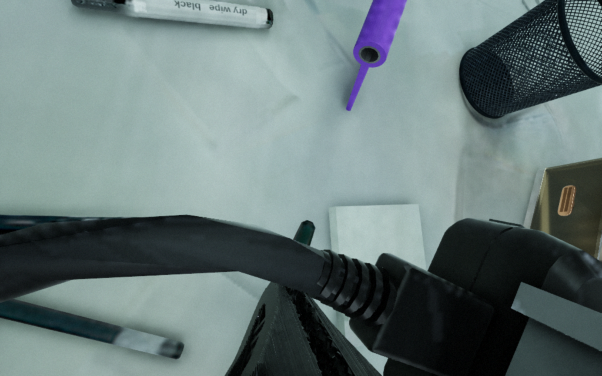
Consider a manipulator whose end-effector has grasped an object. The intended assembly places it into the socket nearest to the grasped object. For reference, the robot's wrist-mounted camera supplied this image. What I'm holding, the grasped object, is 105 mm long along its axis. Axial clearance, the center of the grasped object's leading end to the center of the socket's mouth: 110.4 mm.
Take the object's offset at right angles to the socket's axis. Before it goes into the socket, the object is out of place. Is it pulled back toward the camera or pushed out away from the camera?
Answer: Pushed out

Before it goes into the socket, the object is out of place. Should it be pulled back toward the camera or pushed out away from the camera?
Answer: Pulled back

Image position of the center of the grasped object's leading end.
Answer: (309, 221)

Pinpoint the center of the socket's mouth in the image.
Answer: (369, 55)

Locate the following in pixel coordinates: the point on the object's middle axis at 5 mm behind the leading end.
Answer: (306, 230)

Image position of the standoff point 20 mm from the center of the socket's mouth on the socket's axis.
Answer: (359, 80)

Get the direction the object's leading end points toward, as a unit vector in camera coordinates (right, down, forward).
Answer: [0.36, -0.88, 0.30]

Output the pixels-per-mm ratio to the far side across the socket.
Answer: 1.2

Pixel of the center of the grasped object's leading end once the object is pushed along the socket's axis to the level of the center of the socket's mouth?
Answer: (369, 62)

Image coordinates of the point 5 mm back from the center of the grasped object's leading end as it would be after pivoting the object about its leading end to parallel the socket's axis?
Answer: (306, 230)
